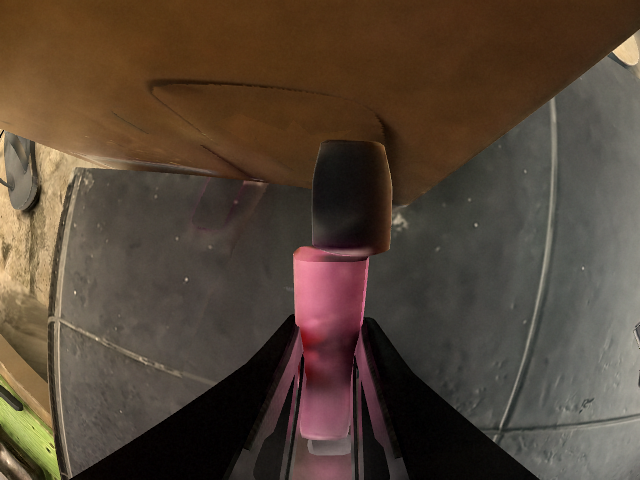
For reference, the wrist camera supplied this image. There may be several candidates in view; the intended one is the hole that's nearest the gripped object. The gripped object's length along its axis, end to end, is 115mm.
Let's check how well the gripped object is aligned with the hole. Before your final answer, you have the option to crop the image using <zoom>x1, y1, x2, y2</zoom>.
<zoom>150, 240, 390, 480</zoom>
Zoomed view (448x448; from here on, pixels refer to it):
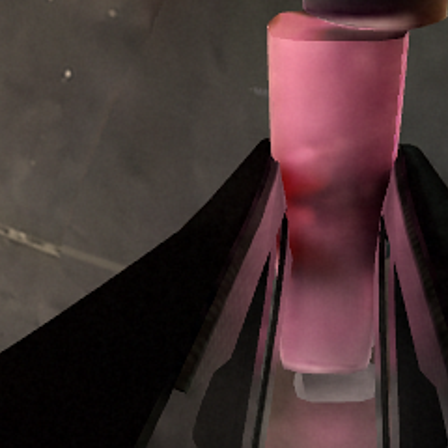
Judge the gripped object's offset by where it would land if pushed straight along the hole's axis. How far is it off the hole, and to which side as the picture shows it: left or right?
2.2 mm to the left
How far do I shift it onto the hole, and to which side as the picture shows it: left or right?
2.2 mm to the right
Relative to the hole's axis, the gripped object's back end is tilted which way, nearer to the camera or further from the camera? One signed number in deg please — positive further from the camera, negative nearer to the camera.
1
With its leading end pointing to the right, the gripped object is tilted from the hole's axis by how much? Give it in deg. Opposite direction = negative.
-4
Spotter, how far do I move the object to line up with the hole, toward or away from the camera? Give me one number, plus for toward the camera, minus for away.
-2.2 mm
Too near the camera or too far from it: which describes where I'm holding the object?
Too near the camera.
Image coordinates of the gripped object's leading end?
(325, 355)
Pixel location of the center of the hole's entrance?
(337, 381)
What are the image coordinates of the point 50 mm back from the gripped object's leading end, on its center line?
(331, 206)
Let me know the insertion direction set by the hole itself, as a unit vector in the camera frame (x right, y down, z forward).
[0.06, 0.90, 0.42]
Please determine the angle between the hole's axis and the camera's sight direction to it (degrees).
28°
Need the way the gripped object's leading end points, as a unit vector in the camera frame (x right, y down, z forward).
[-0.01, 0.91, 0.41]
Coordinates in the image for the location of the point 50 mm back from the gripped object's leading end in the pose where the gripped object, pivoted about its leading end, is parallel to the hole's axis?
(311, 210)
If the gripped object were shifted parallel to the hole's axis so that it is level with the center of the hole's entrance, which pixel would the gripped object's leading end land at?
(328, 389)
